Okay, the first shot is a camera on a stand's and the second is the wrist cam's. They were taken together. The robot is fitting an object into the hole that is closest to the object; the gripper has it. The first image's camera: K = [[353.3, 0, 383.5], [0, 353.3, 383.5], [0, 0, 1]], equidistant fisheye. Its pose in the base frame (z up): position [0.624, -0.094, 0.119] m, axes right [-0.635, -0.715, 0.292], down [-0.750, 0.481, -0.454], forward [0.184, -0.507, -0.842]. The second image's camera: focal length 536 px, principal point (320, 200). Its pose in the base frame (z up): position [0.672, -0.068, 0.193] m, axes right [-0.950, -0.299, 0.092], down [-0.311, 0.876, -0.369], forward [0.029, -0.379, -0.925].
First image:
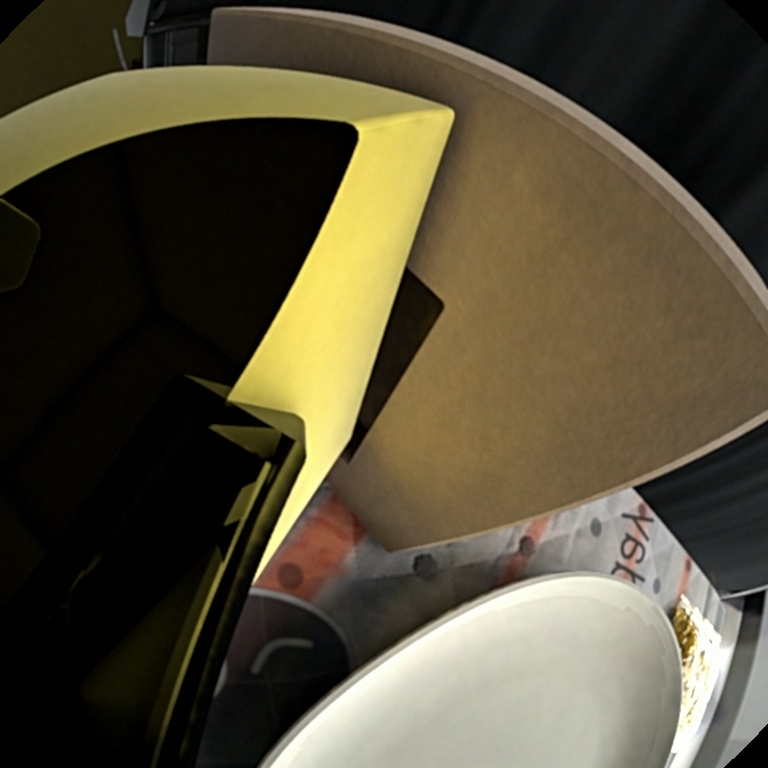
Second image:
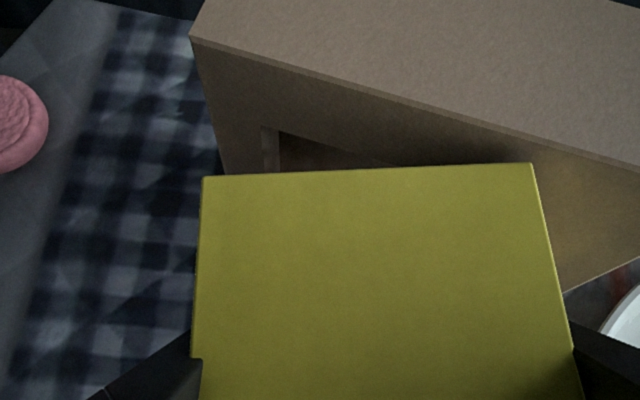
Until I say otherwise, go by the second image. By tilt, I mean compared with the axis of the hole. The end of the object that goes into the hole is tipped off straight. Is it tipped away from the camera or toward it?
away

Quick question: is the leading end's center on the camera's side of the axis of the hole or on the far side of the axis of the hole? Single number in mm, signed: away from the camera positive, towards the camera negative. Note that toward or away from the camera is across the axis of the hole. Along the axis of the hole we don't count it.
-17.5

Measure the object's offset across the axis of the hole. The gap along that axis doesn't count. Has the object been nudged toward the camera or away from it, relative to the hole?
Toward it

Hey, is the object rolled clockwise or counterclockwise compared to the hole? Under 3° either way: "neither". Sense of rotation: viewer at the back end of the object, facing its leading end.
counterclockwise

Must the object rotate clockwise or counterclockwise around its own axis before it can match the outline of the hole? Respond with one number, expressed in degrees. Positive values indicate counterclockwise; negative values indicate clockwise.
-5

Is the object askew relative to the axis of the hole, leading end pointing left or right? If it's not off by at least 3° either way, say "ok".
left

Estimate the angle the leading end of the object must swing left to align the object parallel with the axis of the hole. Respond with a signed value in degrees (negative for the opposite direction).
-19
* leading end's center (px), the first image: (223, 256)
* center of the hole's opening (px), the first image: (284, 308)
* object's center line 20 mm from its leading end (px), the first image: (125, 333)
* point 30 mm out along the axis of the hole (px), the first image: (152, 377)
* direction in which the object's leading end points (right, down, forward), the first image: [0.45, -0.67, 0.59]
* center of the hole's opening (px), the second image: (372, 215)
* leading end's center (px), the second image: (360, 229)
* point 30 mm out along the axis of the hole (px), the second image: (339, 325)
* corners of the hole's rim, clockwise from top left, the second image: (260, 124), (529, 206), (449, 278), (269, 221)
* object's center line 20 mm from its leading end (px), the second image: (366, 318)
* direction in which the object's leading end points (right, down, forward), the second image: [-0.03, -0.91, 0.42]
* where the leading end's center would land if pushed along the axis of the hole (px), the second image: (373, 186)
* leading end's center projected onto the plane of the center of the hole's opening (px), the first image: (283, 234)

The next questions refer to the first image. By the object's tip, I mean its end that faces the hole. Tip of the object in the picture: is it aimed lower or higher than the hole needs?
higher

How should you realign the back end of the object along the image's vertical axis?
Tilt it up
